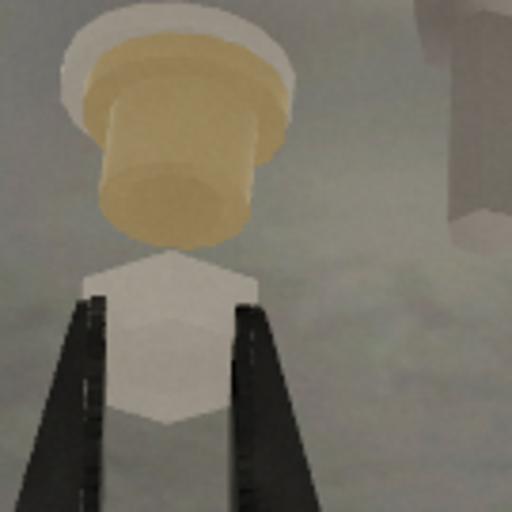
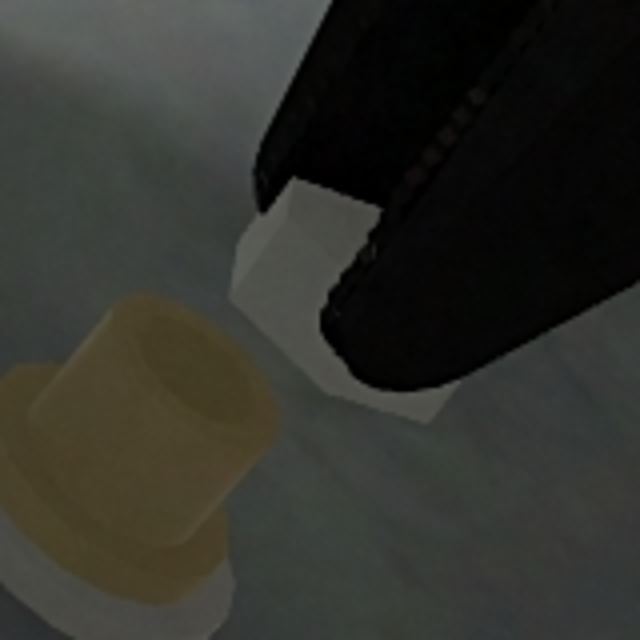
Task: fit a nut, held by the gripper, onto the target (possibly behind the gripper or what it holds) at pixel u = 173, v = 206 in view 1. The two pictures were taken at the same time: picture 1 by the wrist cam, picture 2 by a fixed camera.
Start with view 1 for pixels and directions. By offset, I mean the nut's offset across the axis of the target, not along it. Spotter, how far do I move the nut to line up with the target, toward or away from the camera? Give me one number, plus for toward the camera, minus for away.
+5.2 mm
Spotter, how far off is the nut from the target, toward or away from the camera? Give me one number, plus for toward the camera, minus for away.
-5.2 mm
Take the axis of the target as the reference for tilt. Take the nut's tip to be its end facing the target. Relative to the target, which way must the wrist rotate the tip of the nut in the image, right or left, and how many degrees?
Right, 5 degrees
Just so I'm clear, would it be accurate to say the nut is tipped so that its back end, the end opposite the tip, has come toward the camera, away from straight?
Yes
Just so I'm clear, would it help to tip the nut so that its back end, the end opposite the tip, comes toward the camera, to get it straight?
No
